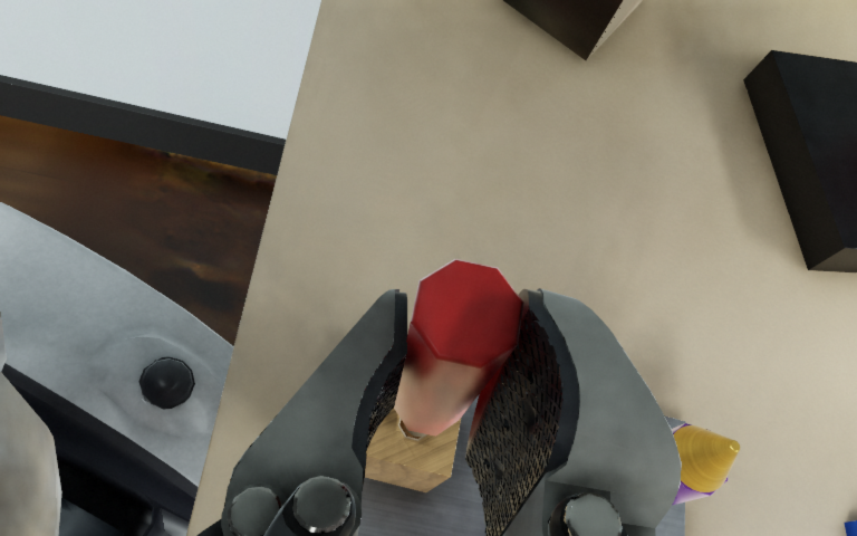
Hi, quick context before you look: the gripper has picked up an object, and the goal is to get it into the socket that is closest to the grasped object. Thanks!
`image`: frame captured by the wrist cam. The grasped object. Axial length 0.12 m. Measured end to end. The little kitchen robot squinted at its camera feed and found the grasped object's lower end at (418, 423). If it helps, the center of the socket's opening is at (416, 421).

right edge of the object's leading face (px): (430, 424)
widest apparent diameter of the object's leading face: 26 px
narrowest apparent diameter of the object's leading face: 26 px
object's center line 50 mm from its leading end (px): (431, 393)
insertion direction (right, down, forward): [-0.23, 0.44, 0.87]
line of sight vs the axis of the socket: 19 degrees
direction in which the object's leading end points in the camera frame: [-0.08, 0.37, 0.93]
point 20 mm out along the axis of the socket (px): (430, 406)
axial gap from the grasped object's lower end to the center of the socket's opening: 5.0 mm
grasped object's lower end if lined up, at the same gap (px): (419, 418)
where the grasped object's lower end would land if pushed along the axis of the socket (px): (414, 427)

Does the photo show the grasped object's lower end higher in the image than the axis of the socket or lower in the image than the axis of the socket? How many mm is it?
lower, 1.9 mm

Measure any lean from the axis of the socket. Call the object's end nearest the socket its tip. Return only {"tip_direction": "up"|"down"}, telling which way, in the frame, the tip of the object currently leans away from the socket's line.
{"tip_direction": "up"}

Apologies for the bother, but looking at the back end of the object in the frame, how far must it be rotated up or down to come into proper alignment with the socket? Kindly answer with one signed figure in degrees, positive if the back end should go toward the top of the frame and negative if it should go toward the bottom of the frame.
+5°

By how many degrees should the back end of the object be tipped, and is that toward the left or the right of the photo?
9°, toward the right.

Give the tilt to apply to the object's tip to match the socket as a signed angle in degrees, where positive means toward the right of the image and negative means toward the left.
-9°
